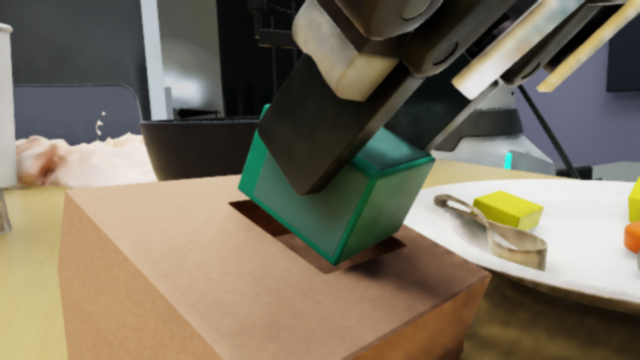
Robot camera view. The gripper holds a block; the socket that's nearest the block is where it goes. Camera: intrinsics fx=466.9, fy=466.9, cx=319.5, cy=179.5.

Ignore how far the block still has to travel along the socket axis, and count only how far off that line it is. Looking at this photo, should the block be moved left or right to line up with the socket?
It should be moved right.
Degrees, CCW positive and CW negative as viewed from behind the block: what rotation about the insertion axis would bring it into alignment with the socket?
-7°
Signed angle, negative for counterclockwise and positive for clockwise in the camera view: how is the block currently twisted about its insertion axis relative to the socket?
-7°
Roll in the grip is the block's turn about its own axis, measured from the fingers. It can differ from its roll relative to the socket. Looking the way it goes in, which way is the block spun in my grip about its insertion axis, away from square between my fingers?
Counterclockwise
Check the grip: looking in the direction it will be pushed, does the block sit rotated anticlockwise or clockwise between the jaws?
It sits rotated anticlockwise between the jaws.
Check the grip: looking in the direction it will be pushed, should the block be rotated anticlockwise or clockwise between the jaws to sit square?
It should be rotated clockwise between the jaws.
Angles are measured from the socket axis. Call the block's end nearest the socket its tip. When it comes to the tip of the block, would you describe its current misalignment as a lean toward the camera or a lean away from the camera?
Away
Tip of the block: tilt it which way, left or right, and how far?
6° to the right
